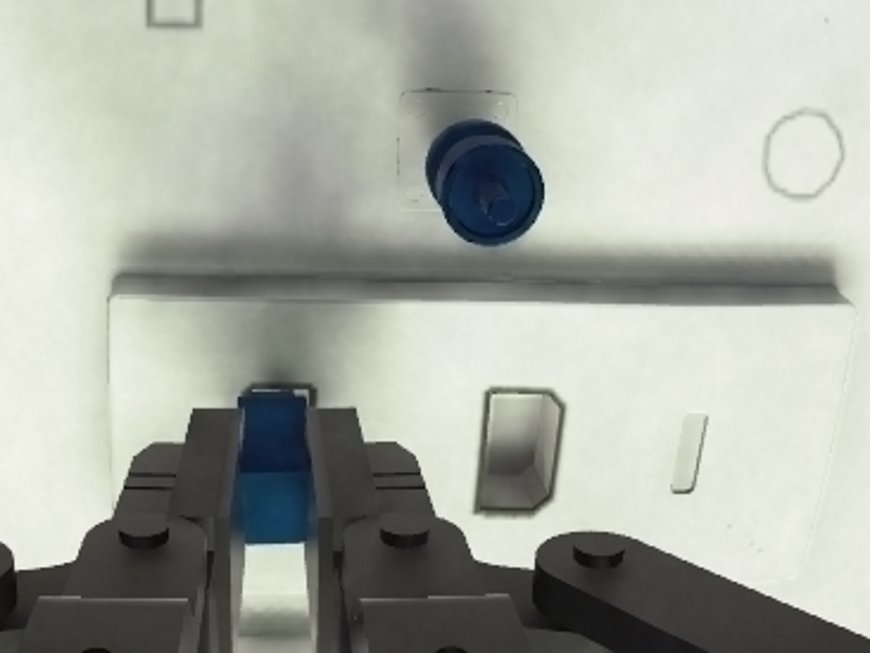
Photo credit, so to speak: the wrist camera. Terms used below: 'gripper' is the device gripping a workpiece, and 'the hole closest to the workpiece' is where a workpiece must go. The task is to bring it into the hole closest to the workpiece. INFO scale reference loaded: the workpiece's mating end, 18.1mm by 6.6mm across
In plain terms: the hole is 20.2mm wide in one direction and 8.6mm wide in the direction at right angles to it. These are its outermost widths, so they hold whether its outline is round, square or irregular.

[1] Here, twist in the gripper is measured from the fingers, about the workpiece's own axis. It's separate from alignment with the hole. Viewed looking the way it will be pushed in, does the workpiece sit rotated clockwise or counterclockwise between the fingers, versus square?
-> counterclockwise

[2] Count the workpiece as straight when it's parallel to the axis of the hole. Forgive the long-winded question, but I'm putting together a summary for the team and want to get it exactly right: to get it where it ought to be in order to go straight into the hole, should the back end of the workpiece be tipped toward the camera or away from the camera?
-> Away

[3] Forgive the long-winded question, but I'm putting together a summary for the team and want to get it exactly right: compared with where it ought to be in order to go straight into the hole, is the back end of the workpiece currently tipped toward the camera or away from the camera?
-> Toward

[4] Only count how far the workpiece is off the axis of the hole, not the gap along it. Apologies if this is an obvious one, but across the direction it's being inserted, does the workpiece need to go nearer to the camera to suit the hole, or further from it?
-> further

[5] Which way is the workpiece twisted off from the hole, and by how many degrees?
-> Counterclockwise, 6°
